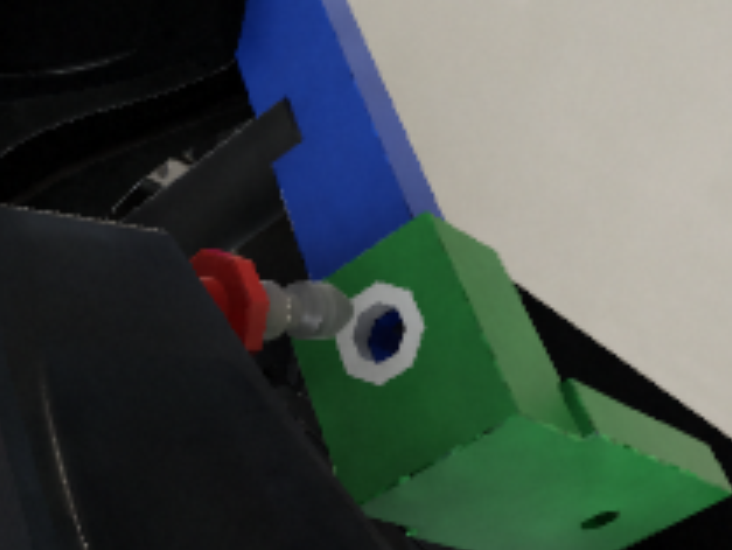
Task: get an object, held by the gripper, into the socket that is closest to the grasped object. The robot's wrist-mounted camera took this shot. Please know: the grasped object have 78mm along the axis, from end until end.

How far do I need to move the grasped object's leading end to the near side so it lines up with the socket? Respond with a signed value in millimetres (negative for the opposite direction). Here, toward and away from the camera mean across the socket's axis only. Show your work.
Leading end at x=343, y=310, socket at x=379, y=332
Gap along the axis ≈ 7.2 mm
Pushed straight in, it lands at x=380, y=327
Its miss has a component of 1.4 px to the far side
Scale that way ≈ 7.41 px/mm
Offset = 1.4 / 7.41 = 0.2 mm
Answer: 0.2

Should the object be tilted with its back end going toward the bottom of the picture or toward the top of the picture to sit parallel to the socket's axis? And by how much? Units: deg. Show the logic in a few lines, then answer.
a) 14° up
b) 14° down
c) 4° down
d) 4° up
Leading end at x=343, y=310
10 mm back along its center line: x=283, y=310
If it were straight, that would be at x=288, y=286
The difference has a component of 24.5 px toward the bottom of the picture
At about 9.74 px/mm, that's 24.5 / 9.74 = 2.5 mm
Its back end leans asin(2.5 / 10) = 14° that way, so its leading end points toward the top of the picture
Answer: a
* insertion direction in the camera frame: [0.66, 0.39, 0.64]
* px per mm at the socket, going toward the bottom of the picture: 8.9
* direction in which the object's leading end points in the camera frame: [0.72, 0.14, 0.68]
